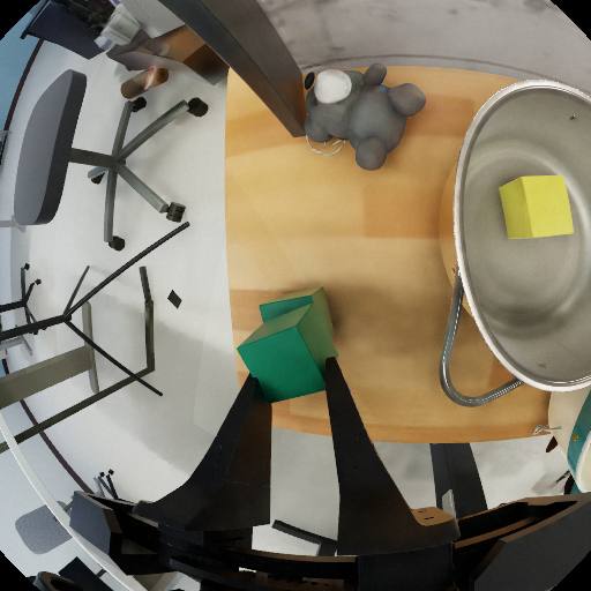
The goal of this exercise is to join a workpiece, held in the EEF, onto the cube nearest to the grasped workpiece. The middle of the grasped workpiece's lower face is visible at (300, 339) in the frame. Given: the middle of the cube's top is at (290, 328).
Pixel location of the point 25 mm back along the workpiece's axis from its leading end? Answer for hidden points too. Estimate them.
(284, 364)
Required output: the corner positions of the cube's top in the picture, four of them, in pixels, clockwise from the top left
(257, 304), (311, 294), (323, 352), (271, 357)
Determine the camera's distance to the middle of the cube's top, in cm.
13.7 cm
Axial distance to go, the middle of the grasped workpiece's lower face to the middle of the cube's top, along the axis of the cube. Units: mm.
4 mm
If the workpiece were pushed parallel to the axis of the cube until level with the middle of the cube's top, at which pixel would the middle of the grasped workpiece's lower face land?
(302, 336)
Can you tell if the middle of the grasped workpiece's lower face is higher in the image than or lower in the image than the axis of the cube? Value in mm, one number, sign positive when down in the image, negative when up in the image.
4
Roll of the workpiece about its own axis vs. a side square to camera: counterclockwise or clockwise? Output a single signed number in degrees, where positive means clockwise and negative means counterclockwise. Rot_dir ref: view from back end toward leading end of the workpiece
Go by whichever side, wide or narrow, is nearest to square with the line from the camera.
34
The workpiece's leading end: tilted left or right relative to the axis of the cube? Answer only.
Left
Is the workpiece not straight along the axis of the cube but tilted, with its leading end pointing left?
Yes
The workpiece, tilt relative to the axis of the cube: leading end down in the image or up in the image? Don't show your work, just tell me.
Up
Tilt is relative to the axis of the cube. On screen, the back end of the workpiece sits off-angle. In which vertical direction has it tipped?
Down
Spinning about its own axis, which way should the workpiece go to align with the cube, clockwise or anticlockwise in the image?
It should go clockwise.
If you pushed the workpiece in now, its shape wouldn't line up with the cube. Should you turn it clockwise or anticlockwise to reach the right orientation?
Turn it clockwise.
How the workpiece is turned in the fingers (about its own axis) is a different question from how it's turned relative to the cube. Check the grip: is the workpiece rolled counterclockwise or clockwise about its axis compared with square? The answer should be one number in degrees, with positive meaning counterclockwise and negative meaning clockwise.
11
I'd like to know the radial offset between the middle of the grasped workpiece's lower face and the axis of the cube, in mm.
8 mm
